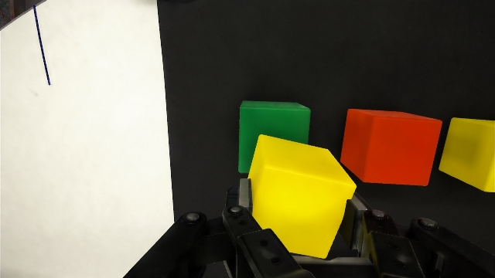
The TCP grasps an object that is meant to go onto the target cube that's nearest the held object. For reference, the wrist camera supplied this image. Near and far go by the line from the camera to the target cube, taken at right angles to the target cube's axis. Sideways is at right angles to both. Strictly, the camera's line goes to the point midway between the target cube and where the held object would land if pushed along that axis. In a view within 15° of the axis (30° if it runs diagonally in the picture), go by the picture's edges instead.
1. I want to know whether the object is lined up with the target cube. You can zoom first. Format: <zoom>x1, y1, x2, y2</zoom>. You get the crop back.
<zoom>160, 50, 350, 240</zoom>
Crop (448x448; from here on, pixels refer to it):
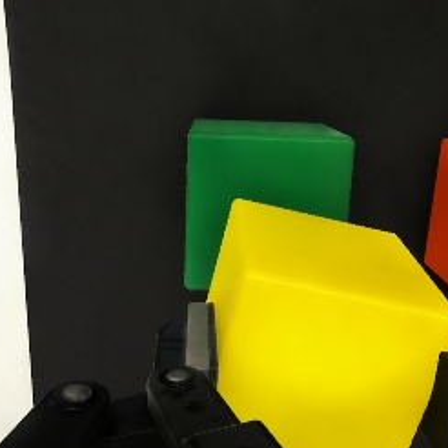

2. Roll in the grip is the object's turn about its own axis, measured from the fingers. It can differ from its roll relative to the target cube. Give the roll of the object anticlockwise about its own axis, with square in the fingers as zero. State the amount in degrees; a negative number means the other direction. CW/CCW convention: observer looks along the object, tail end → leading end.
-11

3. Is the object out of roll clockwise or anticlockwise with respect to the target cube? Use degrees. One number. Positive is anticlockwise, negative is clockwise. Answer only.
-11

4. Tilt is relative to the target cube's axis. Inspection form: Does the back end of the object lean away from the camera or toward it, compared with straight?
The back end leans 6° away from the camera.

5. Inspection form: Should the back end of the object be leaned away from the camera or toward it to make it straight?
The back end should be leaned 6° toward the camera.

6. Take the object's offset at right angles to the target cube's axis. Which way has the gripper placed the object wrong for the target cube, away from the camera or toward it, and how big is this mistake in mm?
Away from the camera, 22 mm.

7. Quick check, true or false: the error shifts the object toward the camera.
False

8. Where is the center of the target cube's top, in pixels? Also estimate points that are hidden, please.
[267, 216]

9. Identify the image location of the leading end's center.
[293, 289]

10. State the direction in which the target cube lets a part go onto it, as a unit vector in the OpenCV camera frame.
[0.00, -0.23, 0.97]

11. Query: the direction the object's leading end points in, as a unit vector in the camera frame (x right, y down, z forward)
[-0.01, -0.34, 0.94]

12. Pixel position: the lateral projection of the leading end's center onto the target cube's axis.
[269, 221]

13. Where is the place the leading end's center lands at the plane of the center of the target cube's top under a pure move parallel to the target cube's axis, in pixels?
[290, 282]
